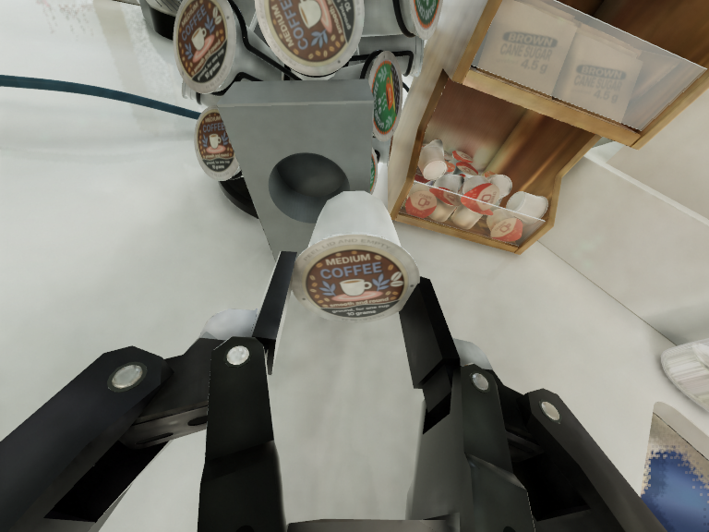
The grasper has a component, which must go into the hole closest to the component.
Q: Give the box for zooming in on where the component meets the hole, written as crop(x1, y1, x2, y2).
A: crop(220, 60, 530, 370)
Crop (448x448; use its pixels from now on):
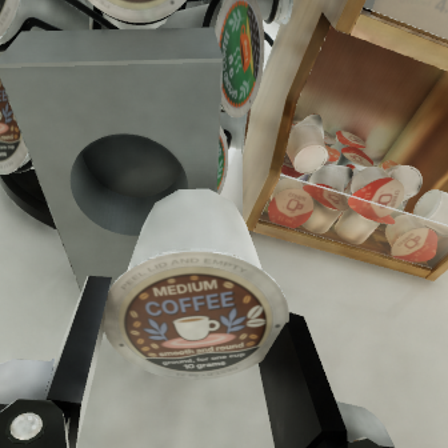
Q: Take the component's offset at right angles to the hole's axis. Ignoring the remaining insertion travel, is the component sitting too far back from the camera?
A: Yes.
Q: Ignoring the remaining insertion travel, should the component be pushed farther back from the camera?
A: No.
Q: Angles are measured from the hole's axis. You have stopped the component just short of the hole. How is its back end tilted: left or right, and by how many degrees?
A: Left, 4°
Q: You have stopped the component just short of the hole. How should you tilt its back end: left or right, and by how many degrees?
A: Right, 4°
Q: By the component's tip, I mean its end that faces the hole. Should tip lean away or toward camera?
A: toward
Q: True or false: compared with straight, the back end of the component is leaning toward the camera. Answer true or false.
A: true
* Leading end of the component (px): [194, 234]
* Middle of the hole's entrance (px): [130, 191]
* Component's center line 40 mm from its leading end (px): [195, 312]
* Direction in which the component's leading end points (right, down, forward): [0.00, -0.68, 0.73]
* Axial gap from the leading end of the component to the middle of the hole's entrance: 19 mm
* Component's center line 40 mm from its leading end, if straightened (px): [202, 323]
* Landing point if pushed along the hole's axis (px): [191, 202]
